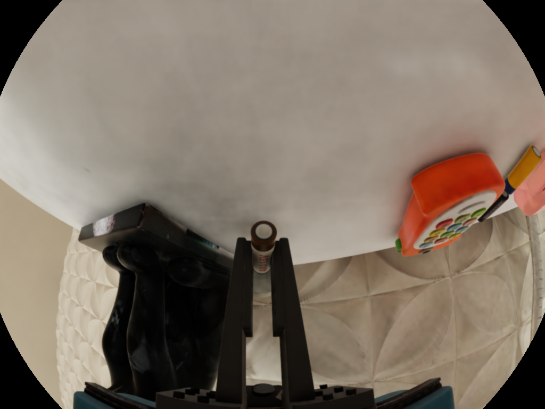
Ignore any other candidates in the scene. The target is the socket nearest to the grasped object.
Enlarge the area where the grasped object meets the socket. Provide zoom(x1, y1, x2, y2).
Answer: zoom(220, 200, 320, 300)
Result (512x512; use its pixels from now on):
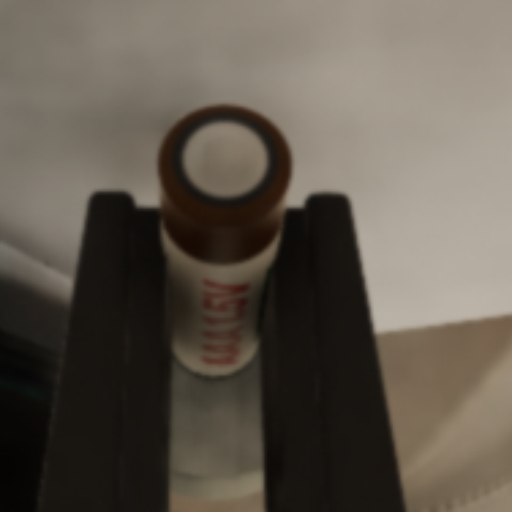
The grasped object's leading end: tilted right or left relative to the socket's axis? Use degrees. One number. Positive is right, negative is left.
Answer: -1
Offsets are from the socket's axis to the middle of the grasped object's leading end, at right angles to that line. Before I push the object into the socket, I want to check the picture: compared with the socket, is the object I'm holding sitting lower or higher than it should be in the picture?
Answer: lower
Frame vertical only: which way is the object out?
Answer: Toward the bottom
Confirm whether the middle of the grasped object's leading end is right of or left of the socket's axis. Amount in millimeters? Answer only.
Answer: Right, 0.1 mm
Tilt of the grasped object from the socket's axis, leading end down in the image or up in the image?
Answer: Down
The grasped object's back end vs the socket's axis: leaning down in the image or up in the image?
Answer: Up
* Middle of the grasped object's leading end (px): (214, 333)
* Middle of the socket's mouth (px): (213, 334)
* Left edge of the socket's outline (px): (166, 333)
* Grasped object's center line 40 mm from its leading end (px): (224, 177)
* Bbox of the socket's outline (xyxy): [166, 288, 261, 380]
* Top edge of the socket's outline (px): (214, 288)
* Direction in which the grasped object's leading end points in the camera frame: [-0.07, 0.57, 0.82]
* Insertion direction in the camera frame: [-0.05, 0.50, 0.86]
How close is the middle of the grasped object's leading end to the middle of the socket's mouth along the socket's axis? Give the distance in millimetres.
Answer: Hard to tell when looking along the axis: roughly 0 to 14 mm. A look from the side would settle it.
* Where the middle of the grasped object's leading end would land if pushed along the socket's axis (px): (214, 348)
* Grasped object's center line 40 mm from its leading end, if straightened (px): (213, 214)
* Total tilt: 5°
